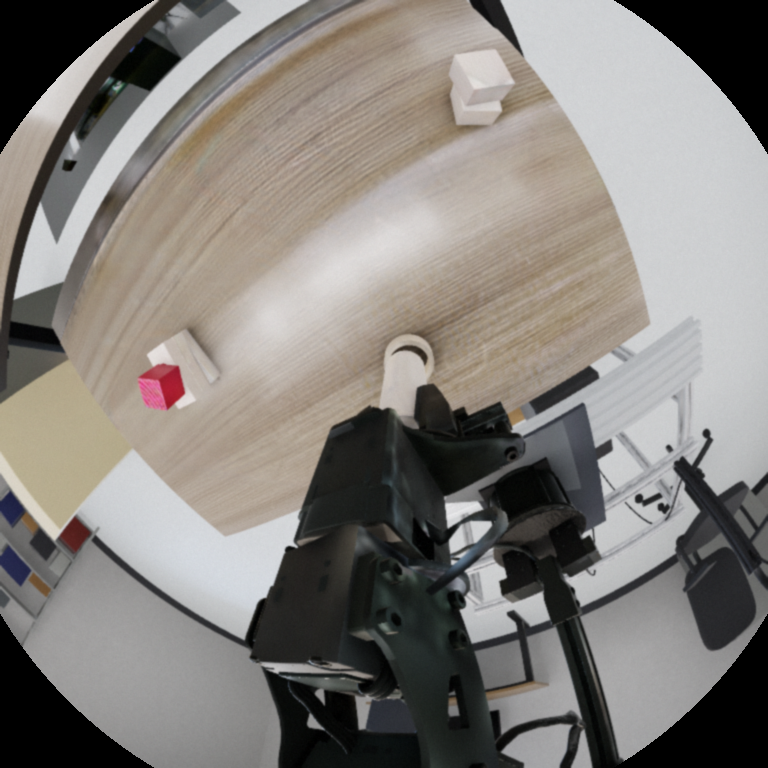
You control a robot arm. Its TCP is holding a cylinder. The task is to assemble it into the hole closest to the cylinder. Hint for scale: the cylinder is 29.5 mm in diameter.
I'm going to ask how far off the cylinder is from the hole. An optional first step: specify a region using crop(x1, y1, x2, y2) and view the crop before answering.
crop(340, 320, 470, 450)
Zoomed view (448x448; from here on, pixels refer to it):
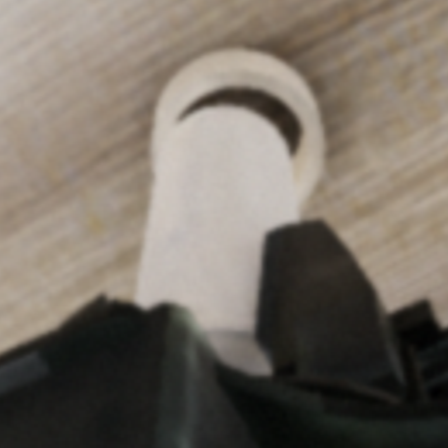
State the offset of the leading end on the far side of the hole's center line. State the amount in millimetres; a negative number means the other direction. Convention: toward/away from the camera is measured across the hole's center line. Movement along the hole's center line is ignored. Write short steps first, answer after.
Leading end at (224, 168), hole at (238, 152)
Gap along the axis ≈ 14.6 mm
Pushed straight in, it lands at (223, 143)
Its miss has a component of 9.9 px towards the camera
Scale that way ≈ 3.96 px/mm
Offset = 9.9 / 3.96 = 2.5 mm
Answer: -2.5
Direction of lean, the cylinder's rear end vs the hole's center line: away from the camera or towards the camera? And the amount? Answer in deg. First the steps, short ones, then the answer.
If it were straight, the cylinder would be seen about 23° from end-on
It's seen about 23° from end-on
Its rear end leans 23 - 23 = 0°
Answer: 0°
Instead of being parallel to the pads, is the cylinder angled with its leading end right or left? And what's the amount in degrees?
0°
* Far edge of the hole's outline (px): (240, 215)
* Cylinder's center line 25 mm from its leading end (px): (223, 216)
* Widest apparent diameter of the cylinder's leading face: 134 px
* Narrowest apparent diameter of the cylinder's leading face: 123 px
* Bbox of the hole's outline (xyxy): [169, 87, 307, 214]
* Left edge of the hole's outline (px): (168, 155)
